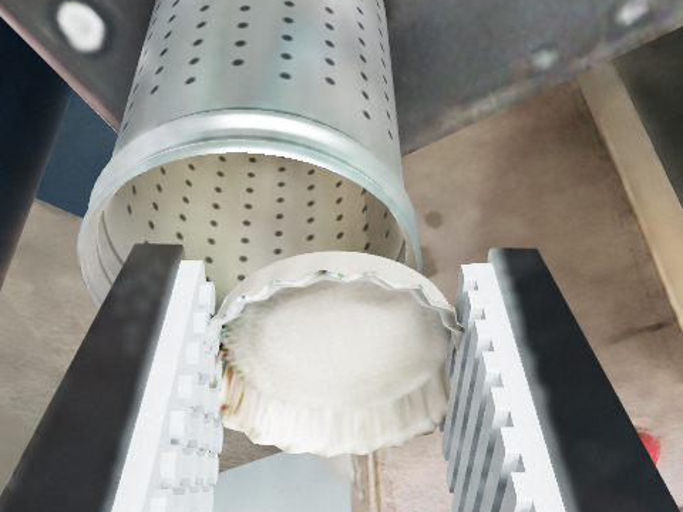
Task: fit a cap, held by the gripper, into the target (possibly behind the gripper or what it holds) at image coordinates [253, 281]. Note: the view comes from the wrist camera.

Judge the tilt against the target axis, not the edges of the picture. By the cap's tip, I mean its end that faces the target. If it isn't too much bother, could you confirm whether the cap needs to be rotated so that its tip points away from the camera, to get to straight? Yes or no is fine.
No
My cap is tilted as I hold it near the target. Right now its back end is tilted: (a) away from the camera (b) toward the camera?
b
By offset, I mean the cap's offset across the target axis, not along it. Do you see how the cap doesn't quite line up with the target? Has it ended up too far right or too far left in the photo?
It's ended up too far right.
